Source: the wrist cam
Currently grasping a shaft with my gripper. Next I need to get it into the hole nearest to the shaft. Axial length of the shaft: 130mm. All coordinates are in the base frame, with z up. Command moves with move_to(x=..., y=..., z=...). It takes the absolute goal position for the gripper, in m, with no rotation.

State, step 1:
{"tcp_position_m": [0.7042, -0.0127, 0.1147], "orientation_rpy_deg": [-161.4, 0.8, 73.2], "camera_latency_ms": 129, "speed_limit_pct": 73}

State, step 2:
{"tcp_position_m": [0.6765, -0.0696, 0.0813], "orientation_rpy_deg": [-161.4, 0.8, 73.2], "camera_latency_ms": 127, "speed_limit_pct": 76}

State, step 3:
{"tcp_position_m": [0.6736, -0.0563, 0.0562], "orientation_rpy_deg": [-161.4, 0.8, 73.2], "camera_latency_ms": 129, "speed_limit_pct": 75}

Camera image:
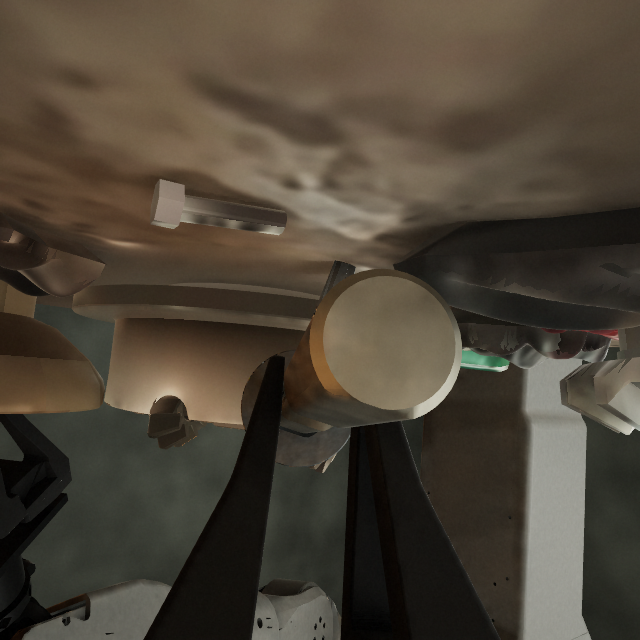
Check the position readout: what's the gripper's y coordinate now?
-0.0563 m

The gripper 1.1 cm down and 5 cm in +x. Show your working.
Now at [0.6736, -0.0563, 0.0562]
Move by [0.0500, 0.0000, -0.0110]
x: 0.6736 + 0.0500 = 0.7236
y: -0.0563 + 0.0000 = -0.0563
z: 0.0562 - 0.0110 = 0.0452
So: move_to(x=0.7236, y=-0.0563, z=0.0452)
